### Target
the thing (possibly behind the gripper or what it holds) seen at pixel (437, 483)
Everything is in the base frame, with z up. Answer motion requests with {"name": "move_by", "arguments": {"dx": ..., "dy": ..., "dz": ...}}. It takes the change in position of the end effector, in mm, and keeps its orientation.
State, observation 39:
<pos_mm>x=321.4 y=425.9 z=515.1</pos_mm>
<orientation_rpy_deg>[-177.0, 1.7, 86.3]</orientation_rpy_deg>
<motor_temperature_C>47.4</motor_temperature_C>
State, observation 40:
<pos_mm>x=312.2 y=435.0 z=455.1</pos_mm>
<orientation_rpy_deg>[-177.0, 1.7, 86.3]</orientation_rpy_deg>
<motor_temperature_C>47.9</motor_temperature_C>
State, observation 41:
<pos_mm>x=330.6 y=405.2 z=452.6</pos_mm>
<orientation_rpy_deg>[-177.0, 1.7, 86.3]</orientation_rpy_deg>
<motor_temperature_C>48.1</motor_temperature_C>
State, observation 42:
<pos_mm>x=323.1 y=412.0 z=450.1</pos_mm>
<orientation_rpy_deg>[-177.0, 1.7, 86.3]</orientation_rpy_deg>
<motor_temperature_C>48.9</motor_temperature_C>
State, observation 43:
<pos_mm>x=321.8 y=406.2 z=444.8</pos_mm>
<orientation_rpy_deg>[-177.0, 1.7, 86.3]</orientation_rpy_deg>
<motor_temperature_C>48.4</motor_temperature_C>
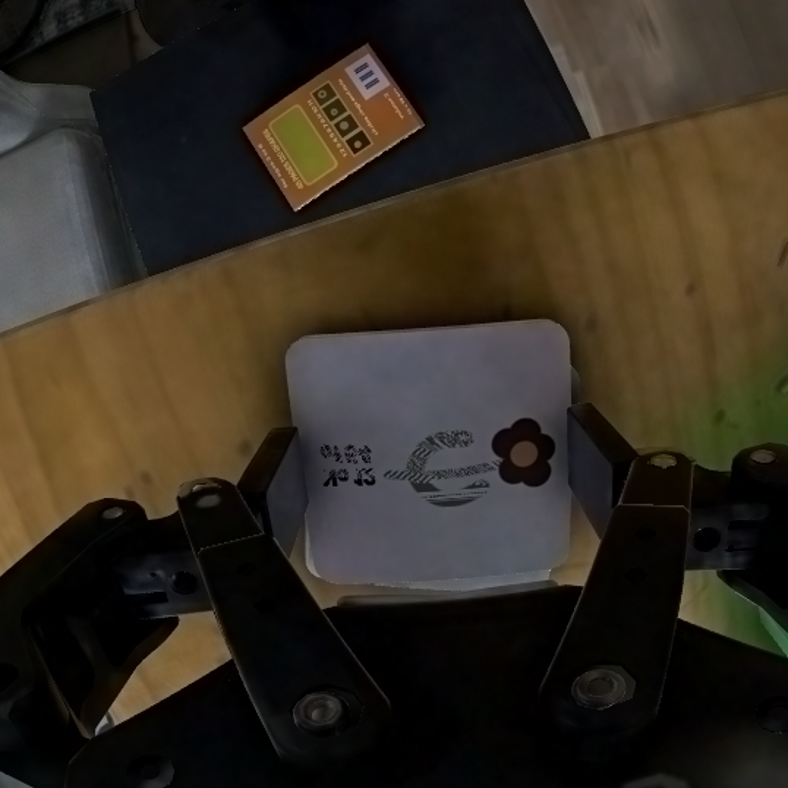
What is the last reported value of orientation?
[-177.0, 1.7, 86.3]
